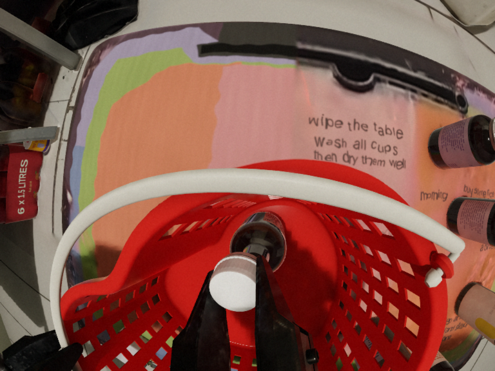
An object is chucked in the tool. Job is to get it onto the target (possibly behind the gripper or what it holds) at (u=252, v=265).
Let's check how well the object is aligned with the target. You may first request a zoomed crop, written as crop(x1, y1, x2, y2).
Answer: crop(180, 220, 280, 320)
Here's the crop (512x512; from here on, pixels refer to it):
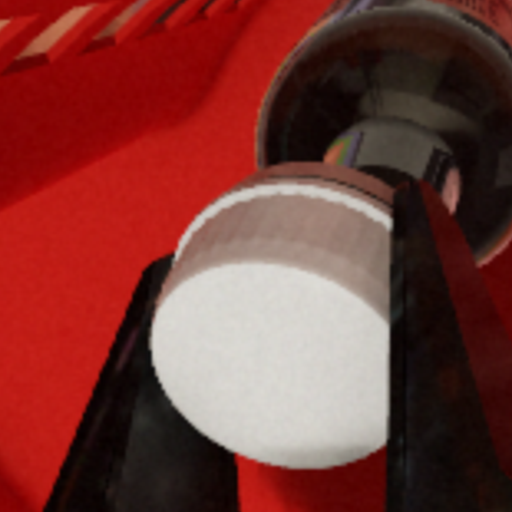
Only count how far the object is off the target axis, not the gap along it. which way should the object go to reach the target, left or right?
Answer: right
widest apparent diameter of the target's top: 149 px
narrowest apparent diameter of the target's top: 135 px
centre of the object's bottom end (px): [323, 266]
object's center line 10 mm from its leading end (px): [294, 333]
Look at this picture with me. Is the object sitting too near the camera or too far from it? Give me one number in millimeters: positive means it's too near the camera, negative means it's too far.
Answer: +1.2 mm
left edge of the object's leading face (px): [206, 224]
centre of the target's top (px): [374, 234]
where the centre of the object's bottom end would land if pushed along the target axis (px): [344, 212]
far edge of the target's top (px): [353, 297]
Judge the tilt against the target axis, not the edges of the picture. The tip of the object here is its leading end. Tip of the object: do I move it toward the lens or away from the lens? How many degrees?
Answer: Away from the lens, 12°
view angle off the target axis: 22°
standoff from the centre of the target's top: 13.8 mm
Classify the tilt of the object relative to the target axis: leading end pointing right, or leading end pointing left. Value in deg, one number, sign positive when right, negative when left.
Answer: +1
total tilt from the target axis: 12°
